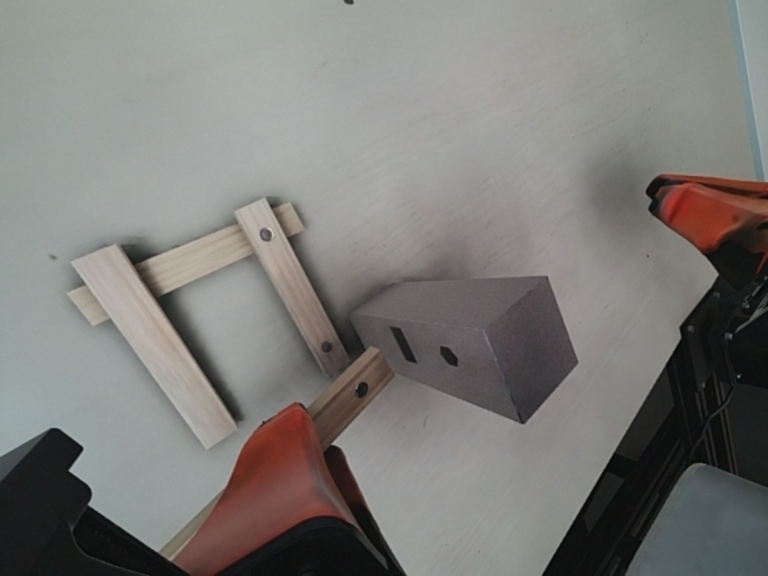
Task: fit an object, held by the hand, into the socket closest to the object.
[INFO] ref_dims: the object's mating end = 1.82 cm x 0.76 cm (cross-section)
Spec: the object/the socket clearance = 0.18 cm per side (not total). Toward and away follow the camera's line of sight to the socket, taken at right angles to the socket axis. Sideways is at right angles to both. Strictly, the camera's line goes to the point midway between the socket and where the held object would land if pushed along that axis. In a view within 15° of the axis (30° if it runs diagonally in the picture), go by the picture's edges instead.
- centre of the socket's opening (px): (403, 344)
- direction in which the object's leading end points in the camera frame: [0.67, -0.59, 0.44]
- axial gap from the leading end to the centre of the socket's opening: 15 mm
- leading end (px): (383, 360)
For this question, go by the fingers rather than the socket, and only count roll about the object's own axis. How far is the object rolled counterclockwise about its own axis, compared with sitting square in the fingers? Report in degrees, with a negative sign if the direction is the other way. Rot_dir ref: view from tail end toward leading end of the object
-2
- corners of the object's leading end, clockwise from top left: (370, 345), (380, 349), (395, 375), (386, 371)
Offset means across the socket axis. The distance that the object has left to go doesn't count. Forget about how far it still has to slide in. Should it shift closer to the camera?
No
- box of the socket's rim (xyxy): [389, 326, 418, 364]
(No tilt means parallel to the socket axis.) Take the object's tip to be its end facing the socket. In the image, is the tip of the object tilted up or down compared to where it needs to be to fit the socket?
up
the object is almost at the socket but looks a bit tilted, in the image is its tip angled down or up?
its tip is angled up.
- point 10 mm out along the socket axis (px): (388, 355)
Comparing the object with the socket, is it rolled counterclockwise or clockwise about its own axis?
clockwise
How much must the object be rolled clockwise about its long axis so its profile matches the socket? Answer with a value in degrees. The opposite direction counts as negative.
-11
